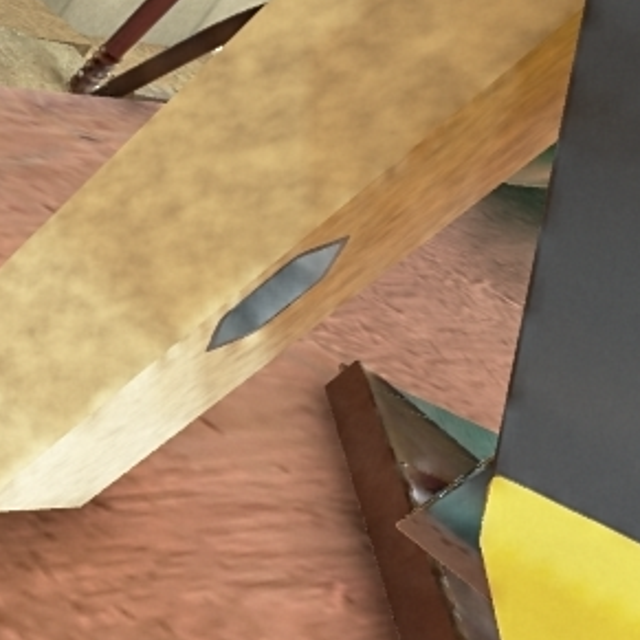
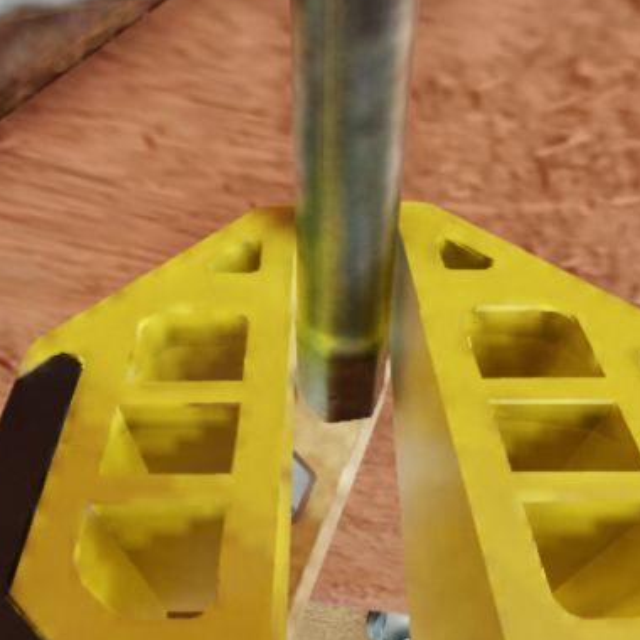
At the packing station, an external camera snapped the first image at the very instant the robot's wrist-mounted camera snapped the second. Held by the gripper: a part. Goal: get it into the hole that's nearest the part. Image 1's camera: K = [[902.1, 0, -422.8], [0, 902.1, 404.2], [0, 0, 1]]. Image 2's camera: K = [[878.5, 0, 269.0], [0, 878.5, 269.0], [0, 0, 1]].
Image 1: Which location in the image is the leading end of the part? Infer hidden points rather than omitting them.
(453, 483)

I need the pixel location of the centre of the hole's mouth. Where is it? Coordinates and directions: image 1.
(274, 296)

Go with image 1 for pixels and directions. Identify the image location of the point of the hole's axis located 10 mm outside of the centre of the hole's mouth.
(349, 356)

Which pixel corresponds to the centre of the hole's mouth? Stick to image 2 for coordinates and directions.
(258, 481)

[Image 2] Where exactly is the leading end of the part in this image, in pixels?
(340, 389)

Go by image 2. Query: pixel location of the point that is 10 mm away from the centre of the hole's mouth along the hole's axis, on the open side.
(261, 445)

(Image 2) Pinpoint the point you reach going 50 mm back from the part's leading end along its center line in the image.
(351, 86)

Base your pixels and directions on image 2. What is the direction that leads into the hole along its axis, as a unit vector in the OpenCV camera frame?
[-0.04, 0.71, 0.70]

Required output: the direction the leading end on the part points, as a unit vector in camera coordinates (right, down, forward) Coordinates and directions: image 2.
[0.04, 0.69, 0.72]

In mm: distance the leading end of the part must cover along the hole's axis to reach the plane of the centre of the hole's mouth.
26.0 mm

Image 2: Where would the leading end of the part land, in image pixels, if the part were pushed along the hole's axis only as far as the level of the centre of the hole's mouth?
(324, 489)

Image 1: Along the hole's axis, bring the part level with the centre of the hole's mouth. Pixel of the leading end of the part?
(232, 302)

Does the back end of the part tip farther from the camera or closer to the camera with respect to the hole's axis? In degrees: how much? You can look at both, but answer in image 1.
Farther, 4 degrees

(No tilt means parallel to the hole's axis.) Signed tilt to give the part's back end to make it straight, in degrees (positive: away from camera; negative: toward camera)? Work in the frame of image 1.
-4°

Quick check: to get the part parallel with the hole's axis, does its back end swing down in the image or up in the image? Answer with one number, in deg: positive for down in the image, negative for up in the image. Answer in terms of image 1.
3

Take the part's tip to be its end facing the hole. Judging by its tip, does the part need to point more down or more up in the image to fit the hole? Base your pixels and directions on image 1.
up

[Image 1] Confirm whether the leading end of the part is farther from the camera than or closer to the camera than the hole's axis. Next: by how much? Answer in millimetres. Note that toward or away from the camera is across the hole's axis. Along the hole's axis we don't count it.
Closer, 10.1 mm

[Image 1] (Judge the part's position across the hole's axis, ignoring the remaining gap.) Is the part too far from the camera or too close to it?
Too close to the camera, by 10.1 mm.

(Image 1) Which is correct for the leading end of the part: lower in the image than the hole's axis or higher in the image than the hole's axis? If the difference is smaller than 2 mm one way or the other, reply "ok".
Lower

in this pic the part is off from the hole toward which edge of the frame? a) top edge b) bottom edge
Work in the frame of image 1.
b
